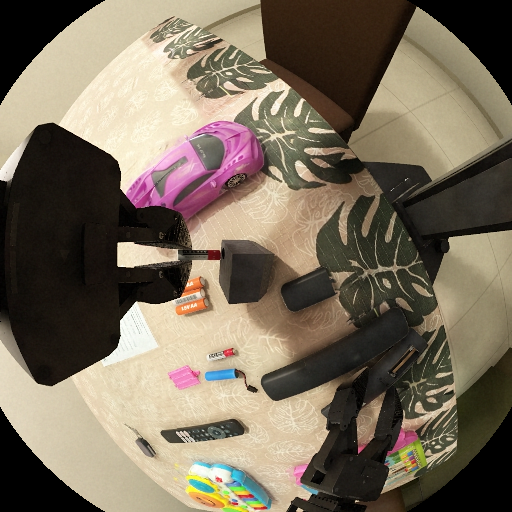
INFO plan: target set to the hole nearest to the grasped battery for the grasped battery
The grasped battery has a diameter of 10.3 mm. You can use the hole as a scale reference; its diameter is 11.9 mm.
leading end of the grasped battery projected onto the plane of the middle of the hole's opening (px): (222, 255)
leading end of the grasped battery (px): (220, 255)
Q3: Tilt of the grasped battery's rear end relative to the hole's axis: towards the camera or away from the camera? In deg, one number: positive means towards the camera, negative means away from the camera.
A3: 1.0
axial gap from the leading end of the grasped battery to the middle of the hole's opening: 1.6 mm
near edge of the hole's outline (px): (224, 253)
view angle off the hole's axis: 76.7 degrees
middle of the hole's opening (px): (223, 253)
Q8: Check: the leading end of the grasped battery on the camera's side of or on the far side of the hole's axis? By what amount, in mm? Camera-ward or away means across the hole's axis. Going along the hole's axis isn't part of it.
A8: Hard to tell from this view: somewhere between 6.0 mm to the camera's side and 13.0 mm to the far side. A closer look or another angle would help.
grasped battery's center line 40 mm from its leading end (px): (181, 255)
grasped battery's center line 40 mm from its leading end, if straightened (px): (181, 255)
